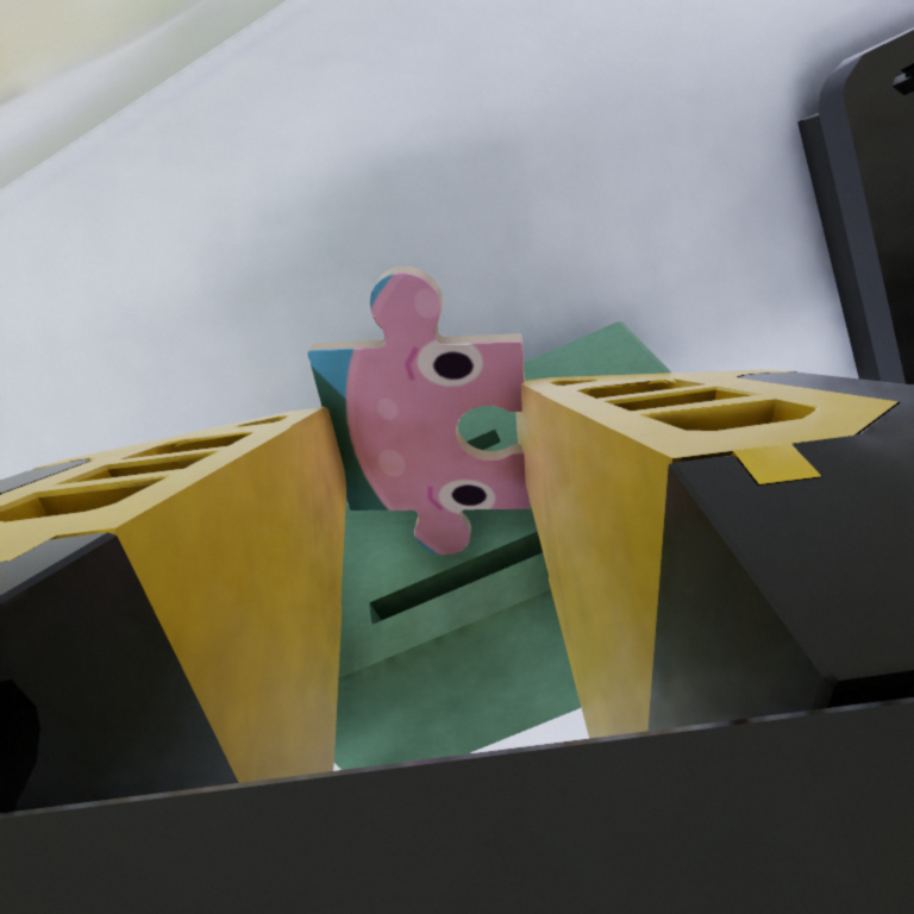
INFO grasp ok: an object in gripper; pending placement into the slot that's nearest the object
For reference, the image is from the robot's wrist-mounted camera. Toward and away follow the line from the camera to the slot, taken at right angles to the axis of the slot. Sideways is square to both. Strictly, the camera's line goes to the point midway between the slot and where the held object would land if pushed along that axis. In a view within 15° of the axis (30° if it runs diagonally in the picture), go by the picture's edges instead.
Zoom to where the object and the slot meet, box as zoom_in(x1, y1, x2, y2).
zoom_in(160, 180, 680, 700)
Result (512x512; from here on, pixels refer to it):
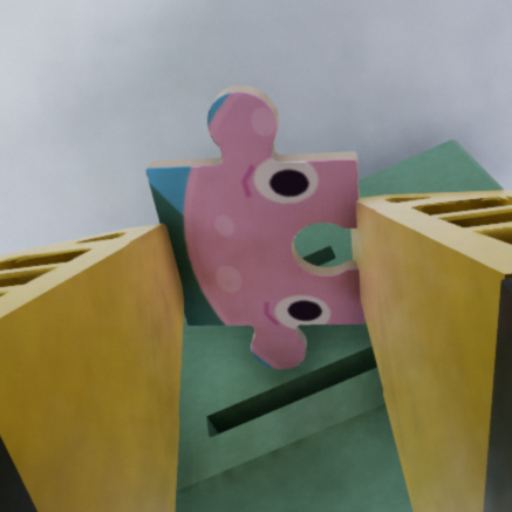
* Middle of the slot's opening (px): [293, 391]
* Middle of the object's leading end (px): [282, 365]
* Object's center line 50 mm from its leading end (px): [238, 94]
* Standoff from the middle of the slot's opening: 2 mm
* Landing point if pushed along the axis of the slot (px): [287, 374]
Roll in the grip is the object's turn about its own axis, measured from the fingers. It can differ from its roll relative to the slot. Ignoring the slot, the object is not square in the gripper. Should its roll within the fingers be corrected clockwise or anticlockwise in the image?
Anticlockwise
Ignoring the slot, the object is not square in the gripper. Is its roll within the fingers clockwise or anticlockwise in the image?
Clockwise
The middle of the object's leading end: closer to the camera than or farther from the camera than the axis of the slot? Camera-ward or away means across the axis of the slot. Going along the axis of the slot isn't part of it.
Farther
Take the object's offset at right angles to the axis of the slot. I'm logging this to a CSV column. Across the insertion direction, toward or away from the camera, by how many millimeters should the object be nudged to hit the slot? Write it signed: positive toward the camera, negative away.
4
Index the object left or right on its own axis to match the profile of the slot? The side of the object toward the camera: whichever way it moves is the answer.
Right
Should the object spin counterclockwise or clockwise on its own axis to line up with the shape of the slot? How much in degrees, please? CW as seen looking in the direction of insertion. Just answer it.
Counterclockwise, 17 degrees
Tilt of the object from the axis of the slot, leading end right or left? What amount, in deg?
Left, 14 degrees
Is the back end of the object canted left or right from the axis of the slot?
Right
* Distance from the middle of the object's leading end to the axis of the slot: 4 mm
